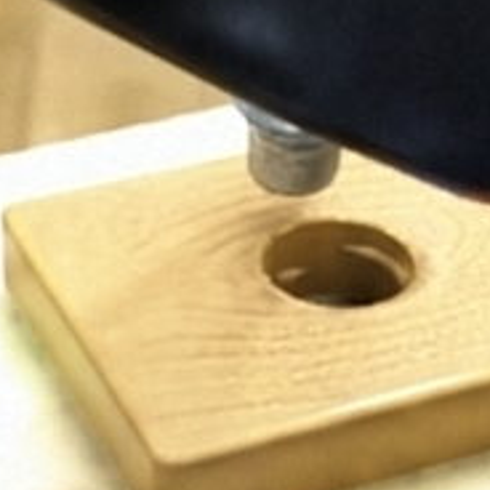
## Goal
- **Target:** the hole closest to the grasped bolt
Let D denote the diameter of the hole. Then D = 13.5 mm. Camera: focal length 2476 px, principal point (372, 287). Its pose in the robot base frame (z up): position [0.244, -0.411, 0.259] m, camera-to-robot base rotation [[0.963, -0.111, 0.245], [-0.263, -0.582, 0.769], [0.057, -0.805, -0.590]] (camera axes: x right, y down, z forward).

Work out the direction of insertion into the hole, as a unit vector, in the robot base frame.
[0.00, 0.00, -1.00]

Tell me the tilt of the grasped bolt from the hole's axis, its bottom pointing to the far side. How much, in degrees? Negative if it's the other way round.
6

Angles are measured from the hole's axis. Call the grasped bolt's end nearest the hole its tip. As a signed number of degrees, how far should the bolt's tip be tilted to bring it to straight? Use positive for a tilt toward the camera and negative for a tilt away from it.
+6°

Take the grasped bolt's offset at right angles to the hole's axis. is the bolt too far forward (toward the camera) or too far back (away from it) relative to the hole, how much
too far back, 7.0 mm

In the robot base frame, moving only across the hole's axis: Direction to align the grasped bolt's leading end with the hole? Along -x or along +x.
+x

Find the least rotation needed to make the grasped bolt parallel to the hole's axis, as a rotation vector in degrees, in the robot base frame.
[-6, 1, 0]

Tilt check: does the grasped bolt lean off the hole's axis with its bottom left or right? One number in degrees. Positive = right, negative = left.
0

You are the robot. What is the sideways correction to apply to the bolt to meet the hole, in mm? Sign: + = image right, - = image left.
+4.6 mm

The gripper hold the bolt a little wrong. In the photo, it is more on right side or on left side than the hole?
Left side
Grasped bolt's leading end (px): (293, 170)
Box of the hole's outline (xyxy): [263, 217, 414, 306]
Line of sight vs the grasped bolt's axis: 51°
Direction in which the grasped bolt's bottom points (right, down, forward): [-0.06, 0.74, 0.67]
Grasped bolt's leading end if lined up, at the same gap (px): (342, 217)
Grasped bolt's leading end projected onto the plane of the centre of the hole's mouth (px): (291, 214)
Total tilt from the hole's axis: 6°
